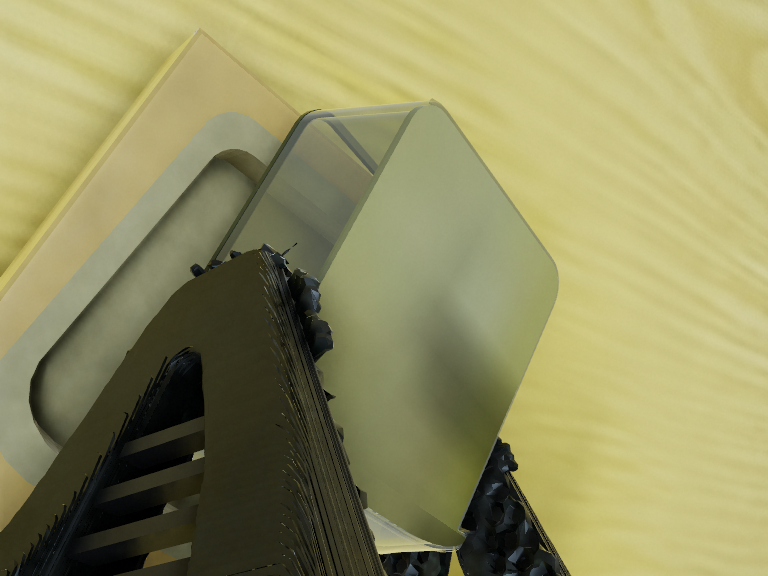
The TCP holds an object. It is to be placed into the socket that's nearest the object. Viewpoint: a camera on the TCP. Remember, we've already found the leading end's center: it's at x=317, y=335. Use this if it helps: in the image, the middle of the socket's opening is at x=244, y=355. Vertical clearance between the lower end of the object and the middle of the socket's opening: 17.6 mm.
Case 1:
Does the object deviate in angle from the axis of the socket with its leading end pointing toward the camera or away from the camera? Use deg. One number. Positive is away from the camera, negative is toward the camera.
-18
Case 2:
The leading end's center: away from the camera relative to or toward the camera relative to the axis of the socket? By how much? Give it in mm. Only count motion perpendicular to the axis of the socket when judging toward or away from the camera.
4 mm away
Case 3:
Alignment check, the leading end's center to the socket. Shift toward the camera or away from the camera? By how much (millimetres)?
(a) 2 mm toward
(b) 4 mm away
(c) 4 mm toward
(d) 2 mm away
c
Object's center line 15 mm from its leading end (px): x=383, y=350
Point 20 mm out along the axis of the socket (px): x=285, y=371
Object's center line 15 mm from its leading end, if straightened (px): x=359, y=346
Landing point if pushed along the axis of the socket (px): x=278, y=326
